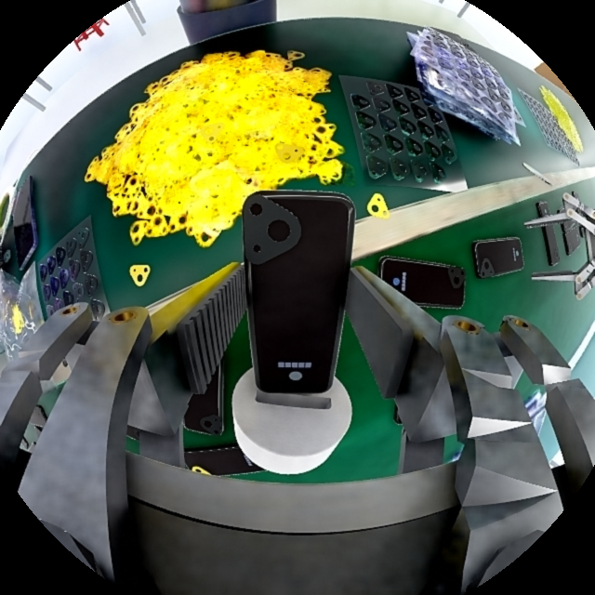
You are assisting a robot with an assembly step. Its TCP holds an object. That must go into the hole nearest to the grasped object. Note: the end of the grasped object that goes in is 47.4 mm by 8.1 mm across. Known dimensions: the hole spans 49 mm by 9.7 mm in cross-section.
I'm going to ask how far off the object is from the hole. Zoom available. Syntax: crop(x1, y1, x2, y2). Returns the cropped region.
crop(190, 190, 520, 520)
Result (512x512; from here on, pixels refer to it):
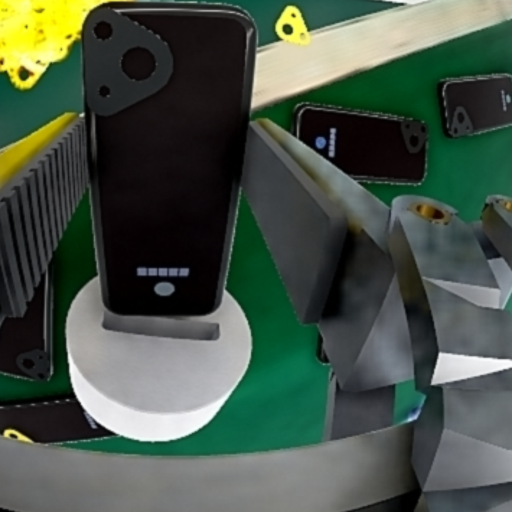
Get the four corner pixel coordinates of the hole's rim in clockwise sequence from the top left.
[102, 310], [219, 323], [220, 341], [99, 329]
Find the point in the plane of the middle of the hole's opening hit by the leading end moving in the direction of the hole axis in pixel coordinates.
[160, 318]
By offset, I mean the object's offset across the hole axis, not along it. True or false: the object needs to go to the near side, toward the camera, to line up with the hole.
True
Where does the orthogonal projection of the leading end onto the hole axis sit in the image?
[162, 321]
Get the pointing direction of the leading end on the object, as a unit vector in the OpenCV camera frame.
[-0.03, 0.89, 0.45]
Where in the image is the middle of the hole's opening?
[161, 327]
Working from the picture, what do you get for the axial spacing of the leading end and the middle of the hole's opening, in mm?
4.2 mm
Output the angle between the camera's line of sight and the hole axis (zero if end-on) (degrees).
35 deg
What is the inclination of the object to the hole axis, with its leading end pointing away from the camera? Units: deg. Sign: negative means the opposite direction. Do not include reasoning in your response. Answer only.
-3
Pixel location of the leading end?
[161, 312]
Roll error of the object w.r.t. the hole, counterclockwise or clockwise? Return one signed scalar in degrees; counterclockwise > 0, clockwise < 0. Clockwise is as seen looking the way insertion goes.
2
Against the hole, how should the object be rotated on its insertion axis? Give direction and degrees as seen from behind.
Clockwise 2°
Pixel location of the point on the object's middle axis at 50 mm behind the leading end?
[164, 210]
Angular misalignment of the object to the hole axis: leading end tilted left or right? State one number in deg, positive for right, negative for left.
8
